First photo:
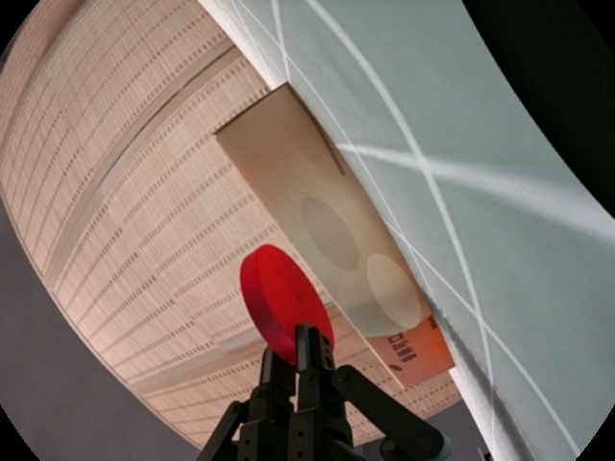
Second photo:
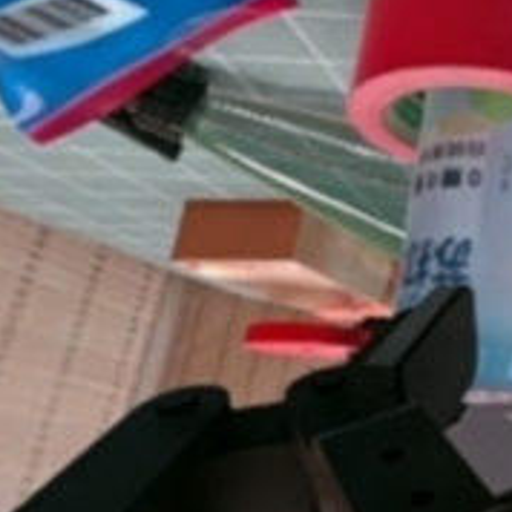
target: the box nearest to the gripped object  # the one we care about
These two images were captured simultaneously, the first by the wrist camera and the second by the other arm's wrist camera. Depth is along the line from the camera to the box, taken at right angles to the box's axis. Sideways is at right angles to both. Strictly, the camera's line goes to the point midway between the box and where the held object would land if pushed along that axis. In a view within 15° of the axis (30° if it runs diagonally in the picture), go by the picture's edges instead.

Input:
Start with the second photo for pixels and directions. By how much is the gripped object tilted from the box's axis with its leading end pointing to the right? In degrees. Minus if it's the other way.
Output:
0
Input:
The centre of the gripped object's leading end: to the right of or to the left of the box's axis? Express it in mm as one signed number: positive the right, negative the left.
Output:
7
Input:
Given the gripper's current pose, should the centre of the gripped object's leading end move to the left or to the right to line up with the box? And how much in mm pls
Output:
7 mm left
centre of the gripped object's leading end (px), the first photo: (300, 299)
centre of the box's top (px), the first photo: (330, 272)
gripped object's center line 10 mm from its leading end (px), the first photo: (289, 305)
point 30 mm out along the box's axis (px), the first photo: (296, 291)
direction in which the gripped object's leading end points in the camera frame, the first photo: [0.82, -0.54, -0.18]
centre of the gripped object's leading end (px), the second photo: (313, 331)
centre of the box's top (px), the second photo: (310, 295)
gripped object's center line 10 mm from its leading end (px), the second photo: (311, 344)
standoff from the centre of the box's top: 29 mm
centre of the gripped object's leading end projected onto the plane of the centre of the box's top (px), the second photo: (320, 296)
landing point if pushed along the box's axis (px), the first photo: (333, 279)
